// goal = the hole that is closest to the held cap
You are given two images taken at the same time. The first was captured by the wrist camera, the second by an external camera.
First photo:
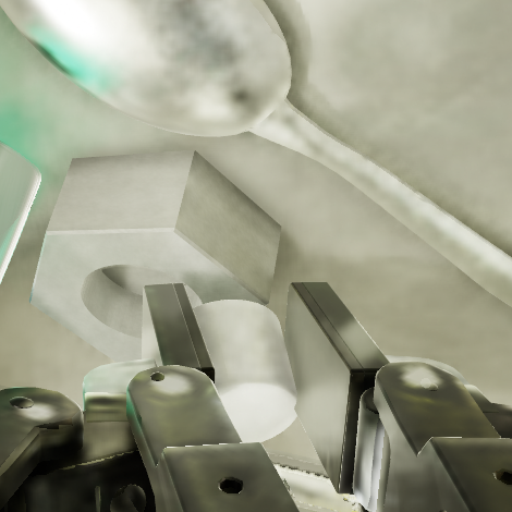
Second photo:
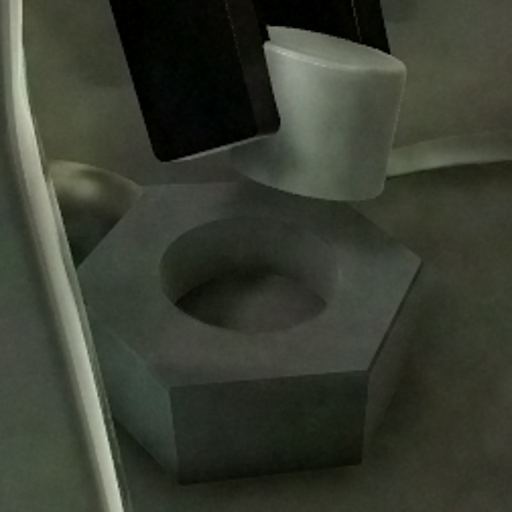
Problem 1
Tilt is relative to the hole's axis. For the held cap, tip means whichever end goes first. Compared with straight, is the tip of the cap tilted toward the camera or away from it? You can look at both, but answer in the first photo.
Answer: The tip is tilted 6° away from the camera.

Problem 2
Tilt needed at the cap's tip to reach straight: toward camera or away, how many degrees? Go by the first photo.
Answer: Toward, 6°

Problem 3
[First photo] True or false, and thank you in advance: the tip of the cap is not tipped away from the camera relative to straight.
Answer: False

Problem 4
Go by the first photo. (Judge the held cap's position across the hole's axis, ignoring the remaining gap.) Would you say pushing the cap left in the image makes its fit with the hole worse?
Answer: No

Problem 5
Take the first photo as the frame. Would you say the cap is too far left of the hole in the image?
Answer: No

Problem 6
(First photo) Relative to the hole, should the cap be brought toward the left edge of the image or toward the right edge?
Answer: It should be brought toward the left edge.

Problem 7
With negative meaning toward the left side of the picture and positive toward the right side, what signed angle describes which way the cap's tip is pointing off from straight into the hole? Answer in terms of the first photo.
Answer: -19°

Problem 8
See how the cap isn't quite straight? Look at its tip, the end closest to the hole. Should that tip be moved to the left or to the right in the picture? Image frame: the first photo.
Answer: Right

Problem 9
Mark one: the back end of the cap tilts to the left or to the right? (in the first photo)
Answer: right

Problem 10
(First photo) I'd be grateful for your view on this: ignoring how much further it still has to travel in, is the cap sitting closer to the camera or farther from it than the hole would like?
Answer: closer
